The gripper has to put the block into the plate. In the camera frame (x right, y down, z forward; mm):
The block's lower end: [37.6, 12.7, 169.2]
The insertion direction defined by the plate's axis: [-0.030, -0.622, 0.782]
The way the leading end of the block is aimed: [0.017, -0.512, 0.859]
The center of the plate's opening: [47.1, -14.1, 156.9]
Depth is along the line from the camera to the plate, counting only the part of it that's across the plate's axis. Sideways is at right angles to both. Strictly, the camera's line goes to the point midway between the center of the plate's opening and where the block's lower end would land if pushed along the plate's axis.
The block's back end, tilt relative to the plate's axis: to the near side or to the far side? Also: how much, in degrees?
8° to the near side
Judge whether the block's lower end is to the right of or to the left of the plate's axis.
Left
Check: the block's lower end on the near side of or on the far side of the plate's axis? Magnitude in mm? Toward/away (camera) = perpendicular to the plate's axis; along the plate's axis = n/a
22.0 mm to the far side
